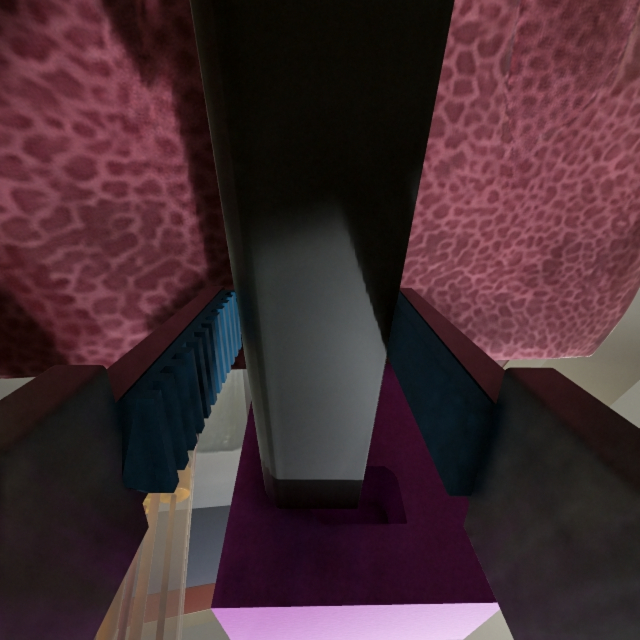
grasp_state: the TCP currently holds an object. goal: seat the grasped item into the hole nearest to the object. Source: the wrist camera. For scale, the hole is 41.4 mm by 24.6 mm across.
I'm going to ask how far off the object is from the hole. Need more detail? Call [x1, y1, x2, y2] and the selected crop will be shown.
[110, 200, 490, 580]
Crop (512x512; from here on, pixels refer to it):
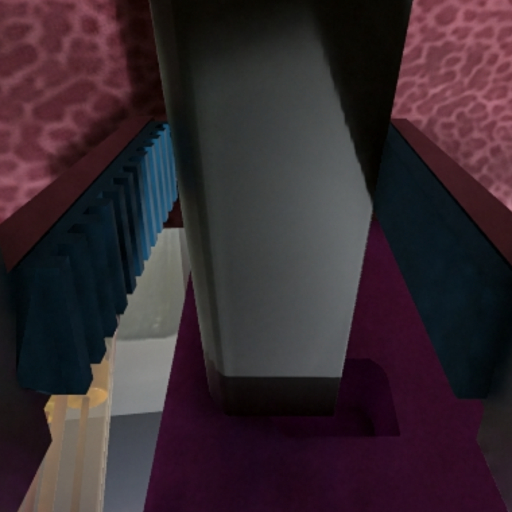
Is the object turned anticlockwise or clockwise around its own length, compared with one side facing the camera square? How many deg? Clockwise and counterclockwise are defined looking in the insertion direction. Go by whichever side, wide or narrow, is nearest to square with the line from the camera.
0°
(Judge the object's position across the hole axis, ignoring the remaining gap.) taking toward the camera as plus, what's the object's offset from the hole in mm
-2 mm
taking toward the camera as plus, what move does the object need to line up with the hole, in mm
+2 mm
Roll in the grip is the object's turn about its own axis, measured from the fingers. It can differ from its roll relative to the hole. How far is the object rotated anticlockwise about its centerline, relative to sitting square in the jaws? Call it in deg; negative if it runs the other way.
0
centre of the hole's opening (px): (328, 395)
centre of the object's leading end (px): (270, 380)
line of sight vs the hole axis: 27°
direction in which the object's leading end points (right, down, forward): [-0.02, 0.81, 0.58]
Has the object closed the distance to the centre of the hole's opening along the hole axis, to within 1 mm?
yes
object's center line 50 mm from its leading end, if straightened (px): (271, 283)
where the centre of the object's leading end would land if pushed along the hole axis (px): (270, 380)
